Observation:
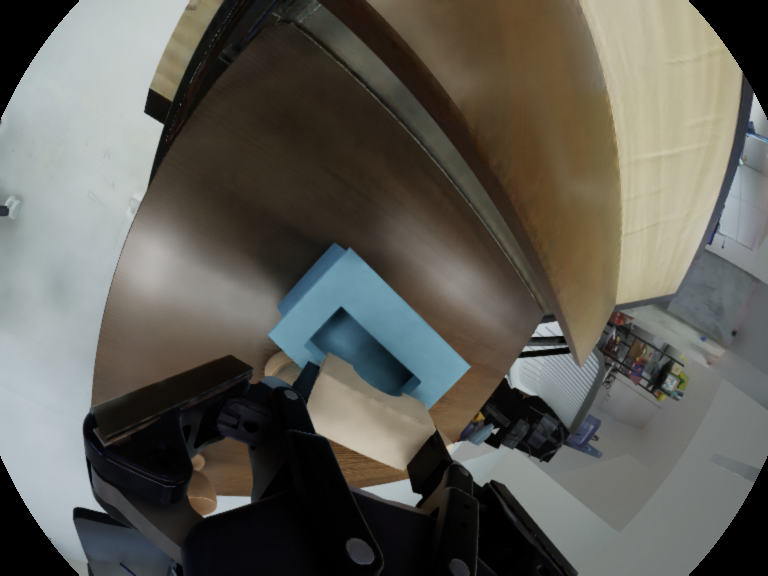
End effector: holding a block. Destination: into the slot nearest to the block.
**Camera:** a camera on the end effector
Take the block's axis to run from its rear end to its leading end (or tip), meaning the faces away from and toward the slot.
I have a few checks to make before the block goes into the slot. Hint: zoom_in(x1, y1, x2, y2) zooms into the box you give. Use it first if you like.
zoom_in(260, 250, 510, 500)
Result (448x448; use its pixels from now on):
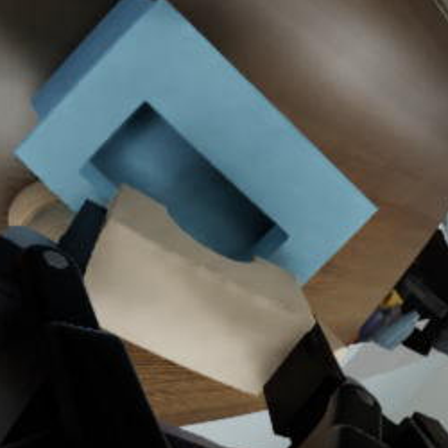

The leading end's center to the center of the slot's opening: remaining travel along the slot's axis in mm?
3.4 mm

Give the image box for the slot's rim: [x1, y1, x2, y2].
[77, 99, 290, 300]

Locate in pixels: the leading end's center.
[187, 268]

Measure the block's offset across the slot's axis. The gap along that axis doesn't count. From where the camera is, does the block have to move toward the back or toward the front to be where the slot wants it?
front

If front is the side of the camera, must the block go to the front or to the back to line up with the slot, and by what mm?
To the front, 19.2 mm.

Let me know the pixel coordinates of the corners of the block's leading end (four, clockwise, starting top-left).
[122, 180], [295, 273], [245, 341], [76, 257]

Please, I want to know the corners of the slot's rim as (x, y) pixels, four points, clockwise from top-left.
[145, 99], [290, 236], [223, 300], [77, 170]

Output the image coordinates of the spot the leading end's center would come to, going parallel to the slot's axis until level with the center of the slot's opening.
[186, 264]

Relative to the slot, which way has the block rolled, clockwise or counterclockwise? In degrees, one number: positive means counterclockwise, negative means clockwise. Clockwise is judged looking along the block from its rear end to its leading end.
13.1

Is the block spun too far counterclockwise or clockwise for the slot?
Counterclockwise

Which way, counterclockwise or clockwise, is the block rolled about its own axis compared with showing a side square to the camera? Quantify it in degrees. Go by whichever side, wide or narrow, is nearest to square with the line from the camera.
Clockwise, 31.5°

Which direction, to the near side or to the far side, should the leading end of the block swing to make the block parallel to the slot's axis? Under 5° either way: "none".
none

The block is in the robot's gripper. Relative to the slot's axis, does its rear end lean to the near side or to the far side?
Far side

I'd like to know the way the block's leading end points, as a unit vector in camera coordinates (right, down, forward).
[-0.07, -0.07, 0.99]

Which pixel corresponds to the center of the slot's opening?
[185, 206]

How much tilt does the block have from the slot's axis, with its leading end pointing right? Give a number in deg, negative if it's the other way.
0.0

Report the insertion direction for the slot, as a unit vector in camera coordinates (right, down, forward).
[-0.07, -0.01, 1.00]

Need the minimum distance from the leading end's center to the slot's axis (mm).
19.2 mm
